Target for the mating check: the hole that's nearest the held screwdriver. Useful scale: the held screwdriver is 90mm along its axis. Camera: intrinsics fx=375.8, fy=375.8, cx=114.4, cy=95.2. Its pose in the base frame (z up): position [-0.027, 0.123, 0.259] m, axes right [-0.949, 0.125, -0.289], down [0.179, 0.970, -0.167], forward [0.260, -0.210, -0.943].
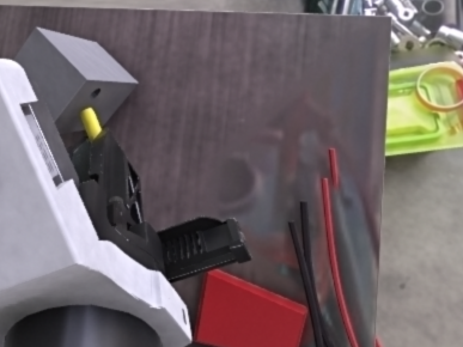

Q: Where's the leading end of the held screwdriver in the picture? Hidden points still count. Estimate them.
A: (86, 110)
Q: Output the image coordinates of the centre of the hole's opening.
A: (94, 94)
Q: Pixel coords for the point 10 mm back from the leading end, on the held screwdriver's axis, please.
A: (92, 126)
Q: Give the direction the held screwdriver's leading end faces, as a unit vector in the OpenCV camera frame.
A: [-0.37, -0.91, 0.18]
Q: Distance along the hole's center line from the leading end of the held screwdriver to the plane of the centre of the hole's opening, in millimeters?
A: 3.6 mm
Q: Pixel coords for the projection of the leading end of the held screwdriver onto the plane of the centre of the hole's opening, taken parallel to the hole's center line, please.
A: (82, 106)
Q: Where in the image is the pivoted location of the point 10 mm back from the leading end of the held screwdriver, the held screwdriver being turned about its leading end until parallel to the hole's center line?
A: (97, 122)
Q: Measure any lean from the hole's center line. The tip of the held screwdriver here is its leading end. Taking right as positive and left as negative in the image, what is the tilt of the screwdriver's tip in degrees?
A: 22°
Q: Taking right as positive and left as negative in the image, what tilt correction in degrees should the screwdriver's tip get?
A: -22°
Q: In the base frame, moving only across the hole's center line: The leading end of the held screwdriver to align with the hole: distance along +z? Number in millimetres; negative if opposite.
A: -1.8
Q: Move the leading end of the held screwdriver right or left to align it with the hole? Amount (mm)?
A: 10.1 mm right
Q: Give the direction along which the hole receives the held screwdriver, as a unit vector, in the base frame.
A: [0.59, -0.80, 0.00]
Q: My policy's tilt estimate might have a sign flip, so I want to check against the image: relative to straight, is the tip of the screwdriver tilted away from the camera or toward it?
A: The tip is tilted toward the camera.
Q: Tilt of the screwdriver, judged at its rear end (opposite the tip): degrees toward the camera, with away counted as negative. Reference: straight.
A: -9°
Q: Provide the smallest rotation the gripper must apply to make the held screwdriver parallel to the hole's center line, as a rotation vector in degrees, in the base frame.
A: [4, 3, 23]
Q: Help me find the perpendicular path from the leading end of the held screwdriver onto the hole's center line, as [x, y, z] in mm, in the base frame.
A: [-8.0, -5.9, -1.8]
